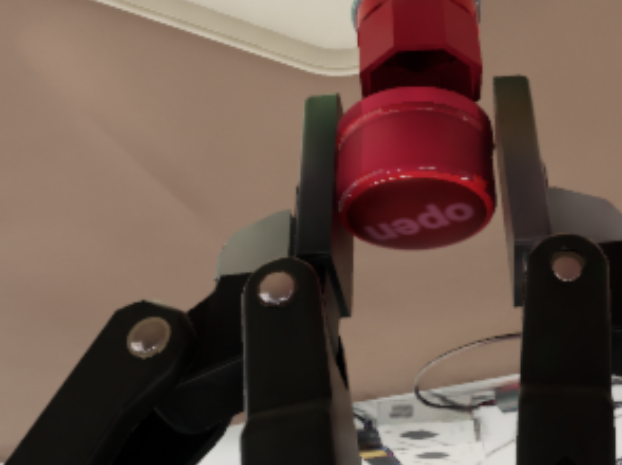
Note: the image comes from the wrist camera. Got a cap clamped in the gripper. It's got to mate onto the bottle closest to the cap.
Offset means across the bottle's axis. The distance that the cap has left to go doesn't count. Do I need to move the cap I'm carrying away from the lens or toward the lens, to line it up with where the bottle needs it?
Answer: I need to move it toward the lens.

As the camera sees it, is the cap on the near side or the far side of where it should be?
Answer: the far side

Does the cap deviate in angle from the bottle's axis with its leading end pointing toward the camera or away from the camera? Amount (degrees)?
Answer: 0°

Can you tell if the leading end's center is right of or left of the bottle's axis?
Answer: left
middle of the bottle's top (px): x=421, y=86
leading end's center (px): x=414, y=136
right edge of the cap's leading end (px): x=492, y=133
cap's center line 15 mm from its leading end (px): x=416, y=205
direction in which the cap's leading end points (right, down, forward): [-0.04, -0.80, 0.59]
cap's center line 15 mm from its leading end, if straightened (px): x=418, y=205
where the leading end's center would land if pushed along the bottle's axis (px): x=412, y=107
